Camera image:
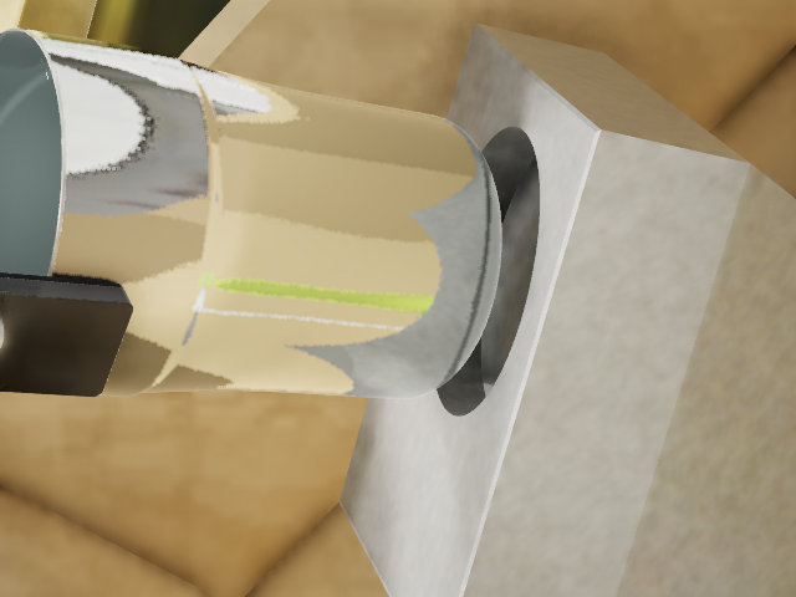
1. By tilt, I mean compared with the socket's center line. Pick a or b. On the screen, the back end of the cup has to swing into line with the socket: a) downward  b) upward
b
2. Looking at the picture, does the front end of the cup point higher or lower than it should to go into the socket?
higher
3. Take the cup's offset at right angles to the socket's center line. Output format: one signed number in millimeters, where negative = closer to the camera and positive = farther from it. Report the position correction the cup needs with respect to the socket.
-8.0
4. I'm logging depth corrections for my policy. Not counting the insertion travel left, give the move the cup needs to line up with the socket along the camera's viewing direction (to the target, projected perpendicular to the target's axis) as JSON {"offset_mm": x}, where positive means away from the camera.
{"offset_mm": -8.0}
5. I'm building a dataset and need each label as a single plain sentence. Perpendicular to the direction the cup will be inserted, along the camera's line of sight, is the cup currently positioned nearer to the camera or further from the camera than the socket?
It is positioned further from the camera.
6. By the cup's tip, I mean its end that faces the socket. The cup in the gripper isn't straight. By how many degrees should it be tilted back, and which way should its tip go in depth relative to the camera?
12°, tip toward the camera
